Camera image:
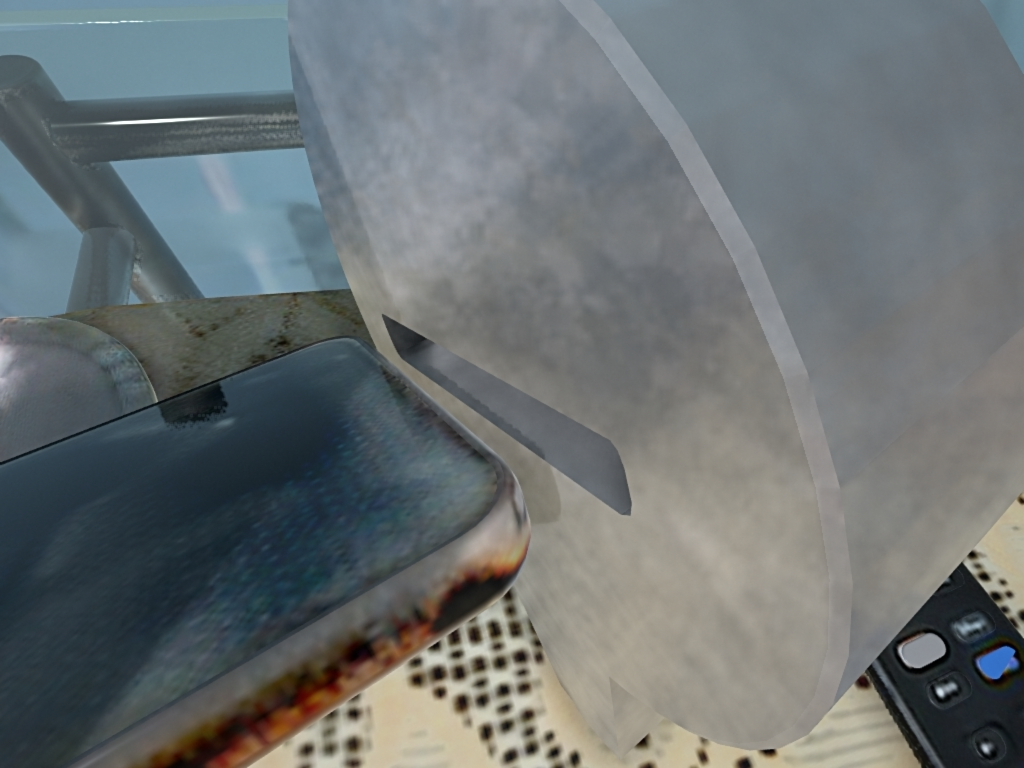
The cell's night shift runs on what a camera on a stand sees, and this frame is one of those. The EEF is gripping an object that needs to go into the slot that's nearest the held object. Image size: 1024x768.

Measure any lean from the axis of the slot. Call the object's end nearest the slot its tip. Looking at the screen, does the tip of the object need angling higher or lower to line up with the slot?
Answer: Higher

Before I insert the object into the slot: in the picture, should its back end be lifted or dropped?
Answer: Dropped

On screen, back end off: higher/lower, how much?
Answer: Higher, 3°
